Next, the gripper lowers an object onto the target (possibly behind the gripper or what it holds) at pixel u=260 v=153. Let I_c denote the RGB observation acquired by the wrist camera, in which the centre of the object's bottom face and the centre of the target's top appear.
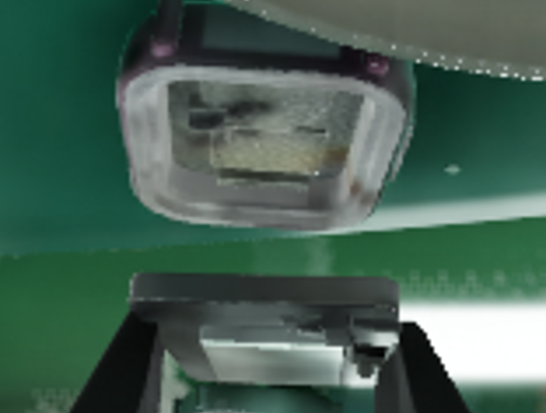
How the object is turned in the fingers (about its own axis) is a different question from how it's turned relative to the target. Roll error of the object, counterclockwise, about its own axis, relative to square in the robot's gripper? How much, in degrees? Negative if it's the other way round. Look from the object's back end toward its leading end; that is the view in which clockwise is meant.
10

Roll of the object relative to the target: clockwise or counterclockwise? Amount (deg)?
counterclockwise, 10°

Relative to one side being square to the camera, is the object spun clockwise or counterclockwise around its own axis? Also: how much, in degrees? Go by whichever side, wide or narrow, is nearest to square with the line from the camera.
counterclockwise, 7°

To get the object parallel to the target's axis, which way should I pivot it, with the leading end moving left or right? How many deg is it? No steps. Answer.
left, 1°

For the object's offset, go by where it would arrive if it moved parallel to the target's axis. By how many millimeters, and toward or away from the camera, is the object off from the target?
2 mm away from the camera.

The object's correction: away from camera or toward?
Toward the camera.
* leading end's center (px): [279, 325]
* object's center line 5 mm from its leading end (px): [277, 364]
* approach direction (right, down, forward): [0.03, -0.87, 0.49]
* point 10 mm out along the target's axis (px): [255, 224]
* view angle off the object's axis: 74°
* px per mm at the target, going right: 7.7
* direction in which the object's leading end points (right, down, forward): [0.05, -0.88, 0.48]
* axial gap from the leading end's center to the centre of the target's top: 22 mm
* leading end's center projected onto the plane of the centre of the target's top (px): [287, 162]
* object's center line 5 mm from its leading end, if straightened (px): [277, 364]
